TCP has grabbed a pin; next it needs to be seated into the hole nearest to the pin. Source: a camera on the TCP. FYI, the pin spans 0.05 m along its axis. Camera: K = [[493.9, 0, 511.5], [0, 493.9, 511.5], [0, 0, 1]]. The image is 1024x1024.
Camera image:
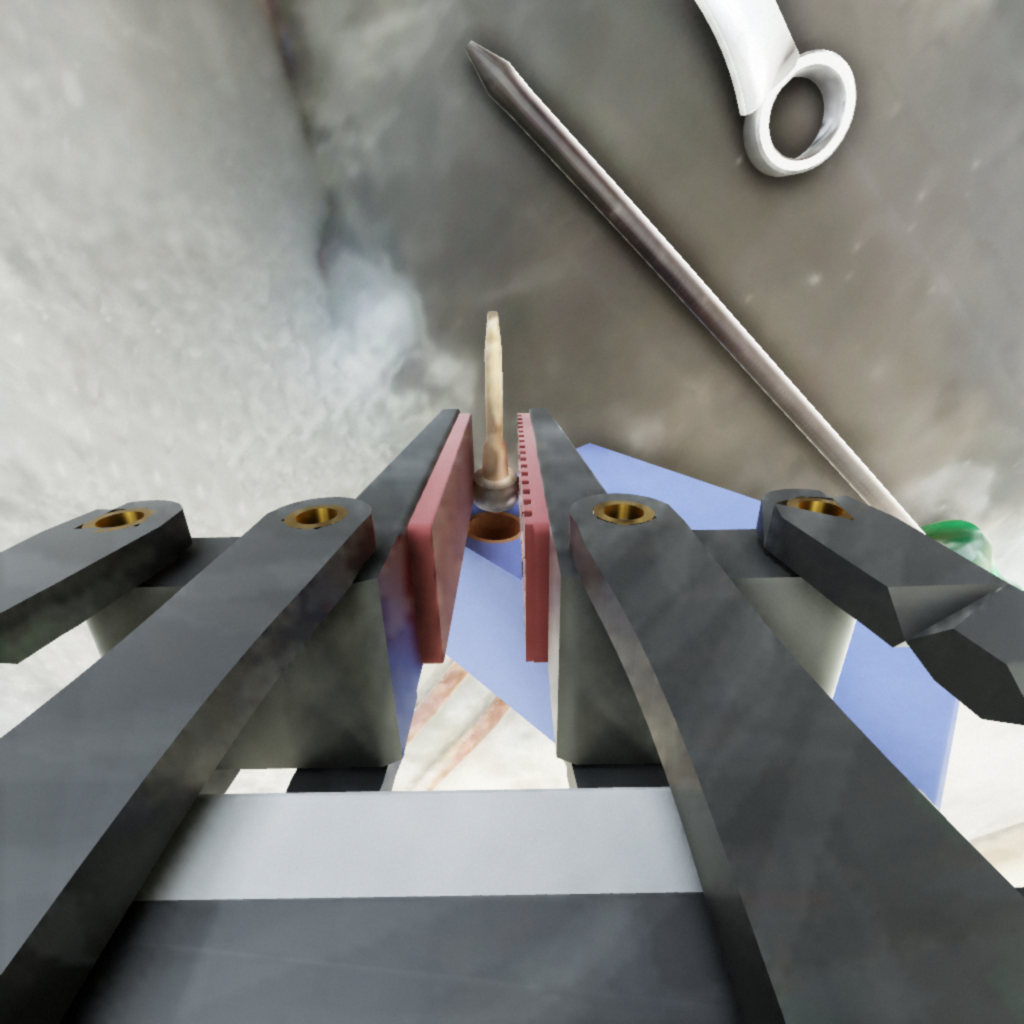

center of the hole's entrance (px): (494, 526)
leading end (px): (495, 504)
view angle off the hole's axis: 58.8 degrees
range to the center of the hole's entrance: 12.8 cm
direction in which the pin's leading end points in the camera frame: [-0.01, 0.76, 0.65]
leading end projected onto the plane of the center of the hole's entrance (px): (495, 517)

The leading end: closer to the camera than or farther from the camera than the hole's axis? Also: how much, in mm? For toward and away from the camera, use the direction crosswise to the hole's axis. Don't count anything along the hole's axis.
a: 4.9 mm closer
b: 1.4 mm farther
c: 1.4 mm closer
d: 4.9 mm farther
d

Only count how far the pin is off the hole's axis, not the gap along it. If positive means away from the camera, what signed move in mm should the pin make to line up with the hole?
-4.9 mm

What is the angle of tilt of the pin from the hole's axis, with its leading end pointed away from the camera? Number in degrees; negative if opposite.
11.2

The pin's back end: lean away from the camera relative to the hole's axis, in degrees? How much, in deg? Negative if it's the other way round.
-11.2

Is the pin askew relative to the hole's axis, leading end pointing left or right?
right

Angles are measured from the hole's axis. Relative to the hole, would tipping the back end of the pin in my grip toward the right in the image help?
Yes
